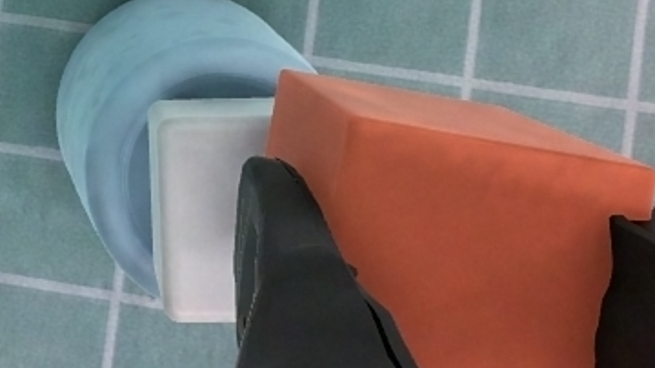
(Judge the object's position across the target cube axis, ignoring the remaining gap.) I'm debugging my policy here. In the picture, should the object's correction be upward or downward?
Downward
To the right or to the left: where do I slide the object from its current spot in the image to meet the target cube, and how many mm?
To the left, 15.4 mm
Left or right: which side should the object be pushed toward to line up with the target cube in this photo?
left
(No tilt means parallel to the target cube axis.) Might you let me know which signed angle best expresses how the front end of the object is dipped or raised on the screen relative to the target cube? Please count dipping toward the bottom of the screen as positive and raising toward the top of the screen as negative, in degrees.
-3.9°
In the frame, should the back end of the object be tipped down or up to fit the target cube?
up
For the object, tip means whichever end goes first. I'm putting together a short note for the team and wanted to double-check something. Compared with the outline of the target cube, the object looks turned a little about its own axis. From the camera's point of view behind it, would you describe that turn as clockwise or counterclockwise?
Clockwise
